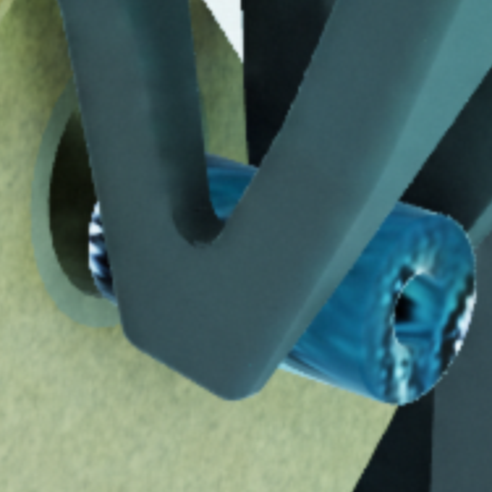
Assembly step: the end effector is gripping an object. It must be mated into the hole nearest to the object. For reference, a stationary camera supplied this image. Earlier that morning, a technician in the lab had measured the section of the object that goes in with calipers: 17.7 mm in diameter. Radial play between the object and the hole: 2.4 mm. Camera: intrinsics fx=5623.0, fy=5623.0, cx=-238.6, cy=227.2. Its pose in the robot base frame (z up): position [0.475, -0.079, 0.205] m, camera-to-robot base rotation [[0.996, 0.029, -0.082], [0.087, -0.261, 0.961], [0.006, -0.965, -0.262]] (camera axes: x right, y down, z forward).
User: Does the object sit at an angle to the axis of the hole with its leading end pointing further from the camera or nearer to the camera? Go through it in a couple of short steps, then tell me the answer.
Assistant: If it were straight, the object would be seen about 56° from end-on
It's seen about 54° from end-on
Its rear end leans 56 - 54 = 2° nearer to the camera, so its leading end points further from the camera
Answer: Further
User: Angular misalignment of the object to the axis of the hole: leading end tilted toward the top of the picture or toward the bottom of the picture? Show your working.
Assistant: Leading end at (142, 222)
30 mm back along its center line: (395, 303)
If it were straight, that would be at (407, 279)
The difference has a component of 25.7 px toward the bottom of the picture
At about 10.97 px/mm, that's 25.7 / 10.97 = 2.3 mm
Its rear end leans asin(2.3 / 30) = 4° that way, so its leading end points toward the top of the picture
Answer: Up
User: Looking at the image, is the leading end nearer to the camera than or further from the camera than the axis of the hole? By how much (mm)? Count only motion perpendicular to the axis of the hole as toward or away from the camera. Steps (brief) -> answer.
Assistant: Leading end at (142, 222), hole at (121, 180)
Gap along the axis ≈ 1.4 mm
Pushed straight in, it lands at (129, 220)
Its miss has a component of 16.7 px further from the camera
Scale that way ≈ 6.04 px/mm
Offset = 16.7 / 6.04 = 2.8 mm
Answer: 2.8 mm further
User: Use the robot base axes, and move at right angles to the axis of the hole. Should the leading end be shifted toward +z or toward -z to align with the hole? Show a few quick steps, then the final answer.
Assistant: Move toward the bottom of the picture ≈ -3.5 mm, along [-0.18, -0.26, -0.95]
Move further from the camera ≈ -2.8 mm, along [0.55, 0.78, -0.31]
z: -3.5 × -0.95 + -2.8 × -0.31 = 4.2 mm
Answer: +z
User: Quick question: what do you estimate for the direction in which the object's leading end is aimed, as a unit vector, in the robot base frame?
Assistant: [-0.78, 0.62, 0.06]
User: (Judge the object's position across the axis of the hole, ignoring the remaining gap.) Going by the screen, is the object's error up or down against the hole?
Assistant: The error is down on the screen.
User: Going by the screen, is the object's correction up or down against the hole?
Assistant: The correction is up on the screen.
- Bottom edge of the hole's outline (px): (96, 298)
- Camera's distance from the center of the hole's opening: 53.1 cm
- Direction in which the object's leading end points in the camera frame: [-0.73, -0.25, 0.64]
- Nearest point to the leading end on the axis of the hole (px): (133, 182)
